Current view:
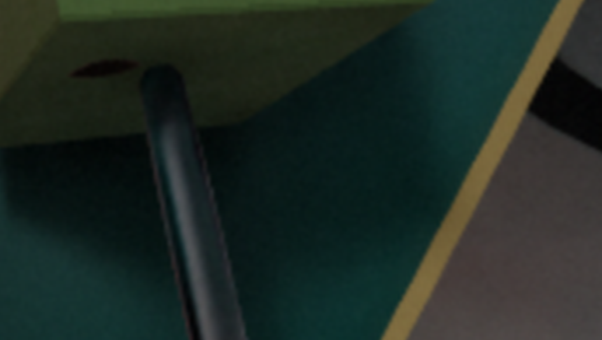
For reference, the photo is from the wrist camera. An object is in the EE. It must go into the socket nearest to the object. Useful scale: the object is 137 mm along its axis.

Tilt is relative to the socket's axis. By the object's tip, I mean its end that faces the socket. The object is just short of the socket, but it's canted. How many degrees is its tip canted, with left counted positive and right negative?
+2°

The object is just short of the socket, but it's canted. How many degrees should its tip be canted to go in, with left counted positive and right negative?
-2°

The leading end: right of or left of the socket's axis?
Right

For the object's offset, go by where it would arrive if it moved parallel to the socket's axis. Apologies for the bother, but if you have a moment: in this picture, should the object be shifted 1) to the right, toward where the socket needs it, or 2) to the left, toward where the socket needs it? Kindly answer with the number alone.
2
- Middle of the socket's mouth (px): (104, 69)
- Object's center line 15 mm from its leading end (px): (185, 189)

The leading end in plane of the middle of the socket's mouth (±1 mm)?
Yes
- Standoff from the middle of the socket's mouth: 1 mm
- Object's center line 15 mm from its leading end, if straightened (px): (180, 192)
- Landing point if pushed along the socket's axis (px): (157, 64)
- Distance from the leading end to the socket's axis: 7 mm
